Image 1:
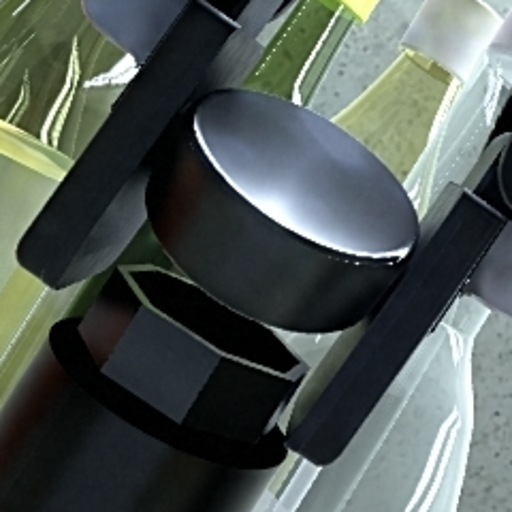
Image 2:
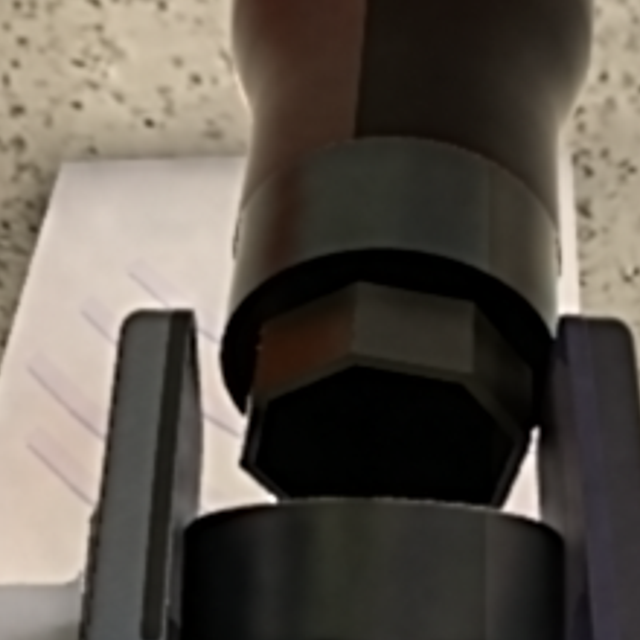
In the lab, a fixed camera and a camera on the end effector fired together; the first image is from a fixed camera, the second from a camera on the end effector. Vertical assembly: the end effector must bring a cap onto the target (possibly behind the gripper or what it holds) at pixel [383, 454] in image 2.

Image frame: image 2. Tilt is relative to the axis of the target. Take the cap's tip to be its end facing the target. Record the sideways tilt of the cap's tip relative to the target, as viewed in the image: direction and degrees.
Left, 3°

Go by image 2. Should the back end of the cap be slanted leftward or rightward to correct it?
It should be slanted leftward.

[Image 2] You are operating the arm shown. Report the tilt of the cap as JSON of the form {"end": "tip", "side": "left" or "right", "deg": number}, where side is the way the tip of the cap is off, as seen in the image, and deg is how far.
{"end": "tip", "side": "left", "deg": 3}

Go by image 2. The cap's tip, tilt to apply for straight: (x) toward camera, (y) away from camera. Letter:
y

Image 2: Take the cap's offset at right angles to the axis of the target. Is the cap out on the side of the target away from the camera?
No
